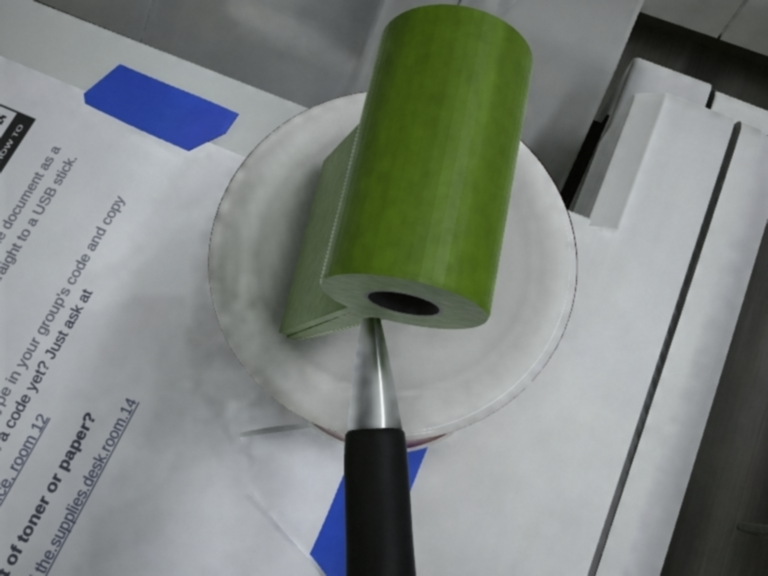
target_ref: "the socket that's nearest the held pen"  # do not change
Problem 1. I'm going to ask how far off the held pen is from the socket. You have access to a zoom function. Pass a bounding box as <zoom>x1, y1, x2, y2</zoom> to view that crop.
<zoom>180, 180, 530, 530</zoom>
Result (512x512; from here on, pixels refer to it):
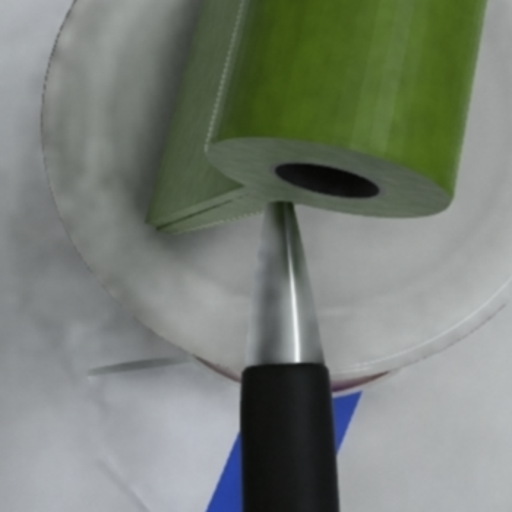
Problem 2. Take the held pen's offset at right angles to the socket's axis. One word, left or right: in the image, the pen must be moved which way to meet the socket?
right
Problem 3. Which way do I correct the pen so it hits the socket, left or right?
right
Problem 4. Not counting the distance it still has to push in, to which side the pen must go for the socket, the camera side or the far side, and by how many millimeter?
To the camera side, 9 mm.
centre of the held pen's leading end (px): [279, 204]
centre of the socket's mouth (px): [327, 181]
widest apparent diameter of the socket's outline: 107 px
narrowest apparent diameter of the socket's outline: 27 px
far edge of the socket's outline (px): [323, 193]
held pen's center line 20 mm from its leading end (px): [285, 375]
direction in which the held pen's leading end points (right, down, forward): [-0.04, -0.96, 0.27]
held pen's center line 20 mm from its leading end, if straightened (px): [241, 371]
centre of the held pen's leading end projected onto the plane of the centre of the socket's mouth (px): [281, 192]
